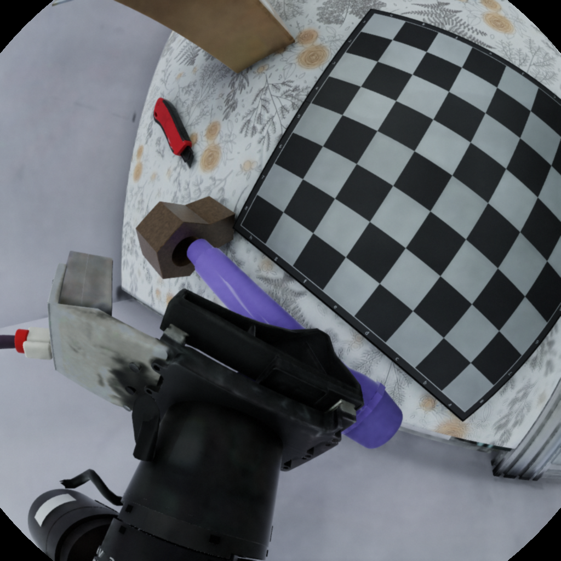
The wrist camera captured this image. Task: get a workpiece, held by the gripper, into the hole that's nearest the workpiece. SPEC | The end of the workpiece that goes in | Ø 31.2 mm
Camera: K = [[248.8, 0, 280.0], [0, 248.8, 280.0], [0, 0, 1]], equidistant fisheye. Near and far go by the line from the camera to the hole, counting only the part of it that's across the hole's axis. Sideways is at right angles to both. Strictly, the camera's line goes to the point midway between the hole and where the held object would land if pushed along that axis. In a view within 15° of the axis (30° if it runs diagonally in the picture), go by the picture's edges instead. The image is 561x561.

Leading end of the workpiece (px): x=196, y=248
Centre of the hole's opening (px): x=186, y=251
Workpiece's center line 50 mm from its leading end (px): x=227, y=280
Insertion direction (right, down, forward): [-0.74, -0.58, 0.34]
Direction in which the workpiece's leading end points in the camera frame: [-0.70, -0.63, 0.35]
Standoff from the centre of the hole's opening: 7.1 mm
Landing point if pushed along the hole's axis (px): x=192, y=245
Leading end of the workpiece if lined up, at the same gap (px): x=190, y=255
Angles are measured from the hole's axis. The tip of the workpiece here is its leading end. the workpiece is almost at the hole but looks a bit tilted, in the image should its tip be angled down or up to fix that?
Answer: its tip should be angled down.
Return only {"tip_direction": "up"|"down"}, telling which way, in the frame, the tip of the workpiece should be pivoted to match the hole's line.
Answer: {"tip_direction": "down"}
